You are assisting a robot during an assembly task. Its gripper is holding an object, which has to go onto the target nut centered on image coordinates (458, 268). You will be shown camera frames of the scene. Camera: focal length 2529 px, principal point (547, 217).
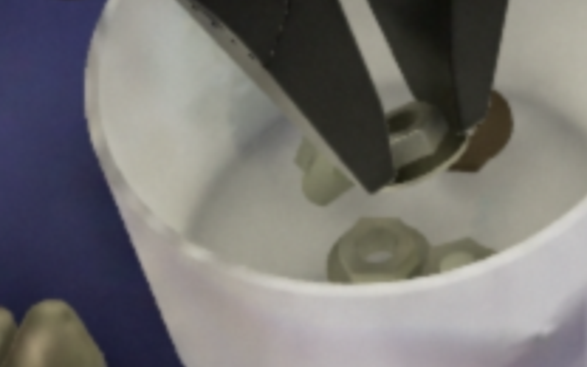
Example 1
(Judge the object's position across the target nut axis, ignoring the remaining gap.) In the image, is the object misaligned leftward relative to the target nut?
Yes

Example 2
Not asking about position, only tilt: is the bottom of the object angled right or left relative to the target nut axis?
right

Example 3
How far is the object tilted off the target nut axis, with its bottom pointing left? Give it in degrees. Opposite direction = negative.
-16

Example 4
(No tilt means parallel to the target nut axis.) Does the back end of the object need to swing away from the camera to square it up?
No

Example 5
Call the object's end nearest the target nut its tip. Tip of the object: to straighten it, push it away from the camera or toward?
Away

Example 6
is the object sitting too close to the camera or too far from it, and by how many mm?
too far from the camera, 4 mm
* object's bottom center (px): (416, 158)
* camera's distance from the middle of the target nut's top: 31.9 cm
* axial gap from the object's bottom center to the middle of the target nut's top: 19 mm
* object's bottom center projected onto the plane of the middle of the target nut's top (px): (429, 245)
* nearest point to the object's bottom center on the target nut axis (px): (447, 181)
